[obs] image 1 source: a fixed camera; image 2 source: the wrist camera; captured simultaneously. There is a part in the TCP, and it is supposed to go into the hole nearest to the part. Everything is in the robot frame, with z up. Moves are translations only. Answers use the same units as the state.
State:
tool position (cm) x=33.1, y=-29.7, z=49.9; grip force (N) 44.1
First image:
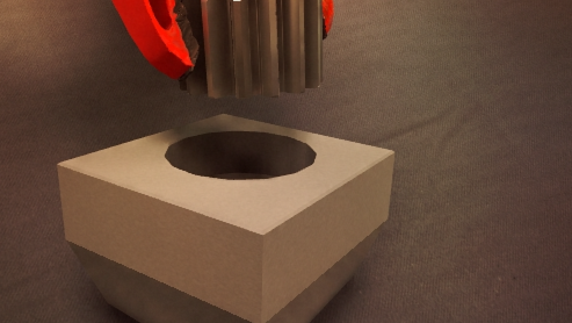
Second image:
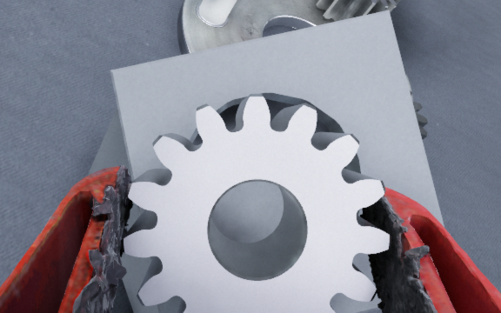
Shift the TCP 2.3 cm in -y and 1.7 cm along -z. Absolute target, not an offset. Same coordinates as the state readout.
x=33.1, y=-32.0, z=48.2
